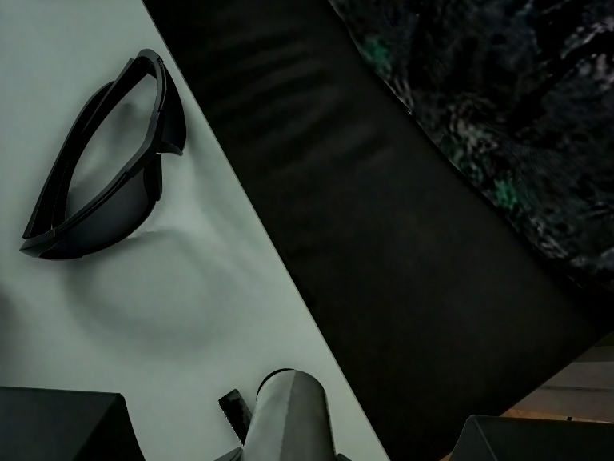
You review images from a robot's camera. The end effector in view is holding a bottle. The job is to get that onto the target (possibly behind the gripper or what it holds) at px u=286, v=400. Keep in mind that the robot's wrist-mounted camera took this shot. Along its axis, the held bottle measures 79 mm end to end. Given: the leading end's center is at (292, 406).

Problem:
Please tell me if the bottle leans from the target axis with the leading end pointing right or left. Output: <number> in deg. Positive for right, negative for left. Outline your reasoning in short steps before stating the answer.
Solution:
Leading end at (292, 406)
30 mm back along its center line: (290, 439)
If it were straight, that would be at (306, 412)
The difference has a component of 14.9 px left
At about 2.62 px/mm, that's 14.9 / 2.62 = 5.7 mm
Its back end leans asin(5.7 / 30) = 11° that way, so its leading end points right
So: 11
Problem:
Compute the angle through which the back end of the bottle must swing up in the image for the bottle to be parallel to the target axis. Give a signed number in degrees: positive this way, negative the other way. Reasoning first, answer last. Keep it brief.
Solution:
Leading end at (292, 406)
30 mm back along its center line: (290, 439)
If it were straight, that would be at (306, 412)
The difference has a component of 27.6 px down in the image
At about 2.94 px/mm, that's 27.6 / 2.94 = 9.4 mm
Its back end leans asin(9.4 / 30) = 18° that way, so its leading end points up in the image
So: 18
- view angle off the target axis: 10°
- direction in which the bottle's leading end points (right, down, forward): [-0.01, 0.01, 1.00]
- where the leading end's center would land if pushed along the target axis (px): (277, 400)
